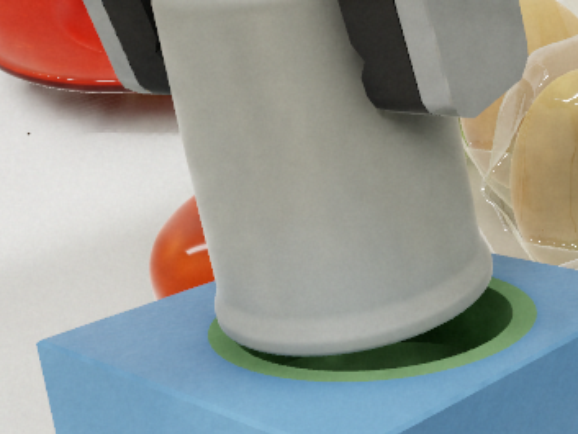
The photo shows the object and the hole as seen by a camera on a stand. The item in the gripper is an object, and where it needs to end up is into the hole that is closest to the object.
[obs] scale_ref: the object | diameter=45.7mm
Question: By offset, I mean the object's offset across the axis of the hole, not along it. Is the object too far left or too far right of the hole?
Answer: left
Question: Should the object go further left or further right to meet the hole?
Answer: right
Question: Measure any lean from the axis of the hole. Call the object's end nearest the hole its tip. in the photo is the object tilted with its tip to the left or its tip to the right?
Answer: right
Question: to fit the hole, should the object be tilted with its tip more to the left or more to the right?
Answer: left
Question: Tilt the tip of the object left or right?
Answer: Left
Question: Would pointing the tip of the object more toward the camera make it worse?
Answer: No
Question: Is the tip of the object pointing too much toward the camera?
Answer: No
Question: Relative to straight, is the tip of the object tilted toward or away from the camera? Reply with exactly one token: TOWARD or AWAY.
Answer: AWAY
